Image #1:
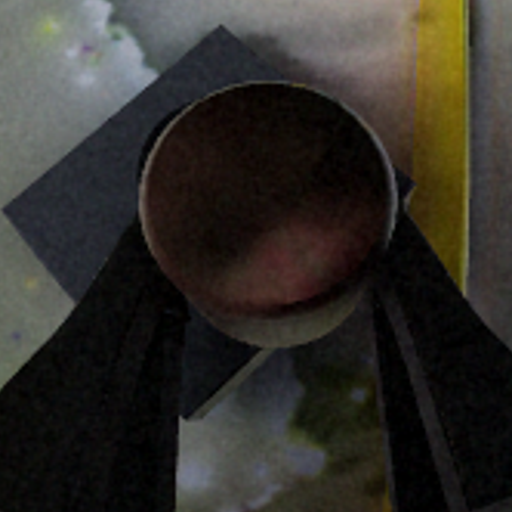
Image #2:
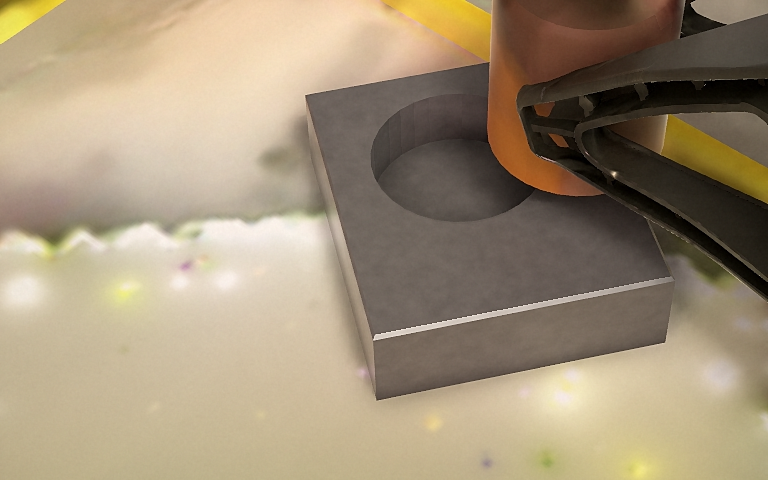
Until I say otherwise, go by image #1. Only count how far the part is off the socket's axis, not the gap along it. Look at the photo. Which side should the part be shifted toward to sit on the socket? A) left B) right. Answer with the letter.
A
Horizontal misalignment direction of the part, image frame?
right
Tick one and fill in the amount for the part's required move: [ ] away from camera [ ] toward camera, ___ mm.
Away from camera, 21.9 mm
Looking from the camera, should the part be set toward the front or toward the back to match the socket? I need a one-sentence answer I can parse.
It should be set toward the back.
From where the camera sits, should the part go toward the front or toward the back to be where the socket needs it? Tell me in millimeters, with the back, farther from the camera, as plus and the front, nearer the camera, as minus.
+21.9 mm
